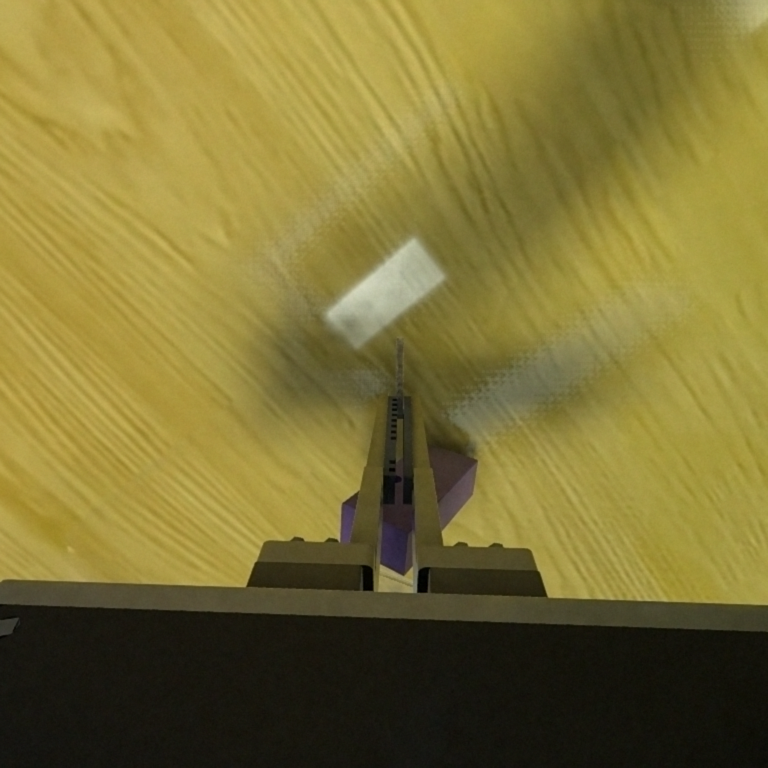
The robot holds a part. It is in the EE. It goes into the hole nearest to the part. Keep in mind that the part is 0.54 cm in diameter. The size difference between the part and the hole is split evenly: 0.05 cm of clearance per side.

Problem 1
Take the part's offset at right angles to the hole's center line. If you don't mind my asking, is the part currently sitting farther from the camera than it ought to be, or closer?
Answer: farther
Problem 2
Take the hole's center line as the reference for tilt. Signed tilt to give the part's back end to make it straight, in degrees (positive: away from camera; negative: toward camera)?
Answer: +7°
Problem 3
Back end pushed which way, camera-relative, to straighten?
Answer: Away from the camera.
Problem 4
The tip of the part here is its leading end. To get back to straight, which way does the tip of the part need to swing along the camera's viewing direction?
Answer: Toward the camera
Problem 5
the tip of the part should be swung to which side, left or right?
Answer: left
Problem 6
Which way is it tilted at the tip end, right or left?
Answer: right
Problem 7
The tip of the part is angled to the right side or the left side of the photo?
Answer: It is angled to the right side.
